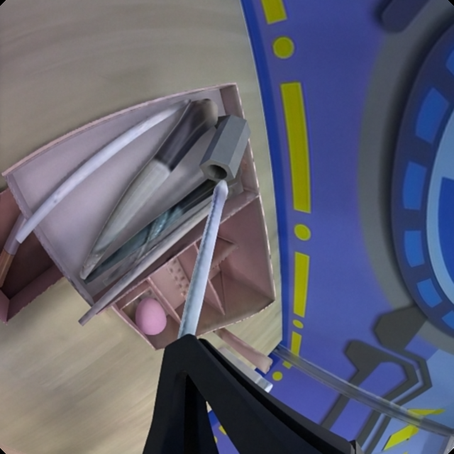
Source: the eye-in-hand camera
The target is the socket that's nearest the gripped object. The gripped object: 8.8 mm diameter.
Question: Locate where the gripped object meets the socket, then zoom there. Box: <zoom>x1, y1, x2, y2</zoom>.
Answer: <zoom>170, 140, 270, 240</zoom>
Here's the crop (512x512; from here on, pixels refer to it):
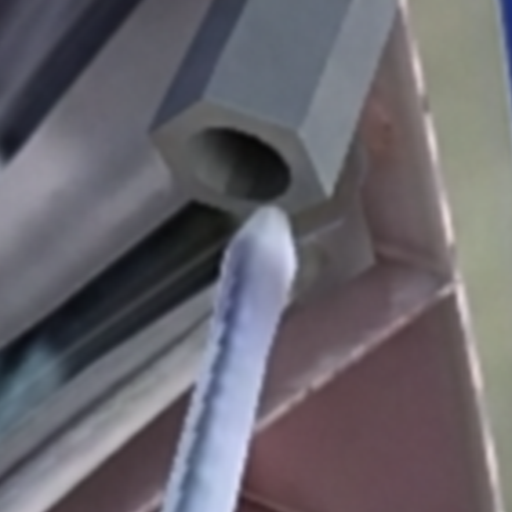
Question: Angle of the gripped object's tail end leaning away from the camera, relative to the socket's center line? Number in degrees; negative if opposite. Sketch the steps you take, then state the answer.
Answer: If it were straight, the gripped object would be seen about 56° from end-on
It's seen about 43° from end-on
Its tail end leans 56 - 43 = 13° towards the camera, so its leading end points away from the camera
=> -13
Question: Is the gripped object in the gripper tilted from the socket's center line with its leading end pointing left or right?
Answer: Left
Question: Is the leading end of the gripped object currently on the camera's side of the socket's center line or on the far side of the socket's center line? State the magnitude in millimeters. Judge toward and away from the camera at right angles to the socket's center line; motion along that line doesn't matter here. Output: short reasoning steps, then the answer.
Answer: Leading end at x=271, y=217, socket at x=237, y=165
Gap along the axis ≈ 3.2 mm
Pushed straight in, it lands at x=278, y=198
Its miss has a component of 15.3 px away from the camera
Scale that way ≈ 4.58 px/mm
Offset = 15.3 / 4.58 = 3.3 mm
=> 3.3 mm to the far side
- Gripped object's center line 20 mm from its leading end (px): x=241, y=333
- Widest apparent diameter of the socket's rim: 113 px
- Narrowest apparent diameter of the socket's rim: 66 px
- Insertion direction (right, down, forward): [0.28, -0.87, 0.39]
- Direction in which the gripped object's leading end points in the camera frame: [0.16, -0.79, 0.59]
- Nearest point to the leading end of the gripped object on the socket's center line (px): x=229, y=184
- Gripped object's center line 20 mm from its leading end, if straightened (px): x=221, y=349
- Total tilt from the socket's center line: 14 degrees
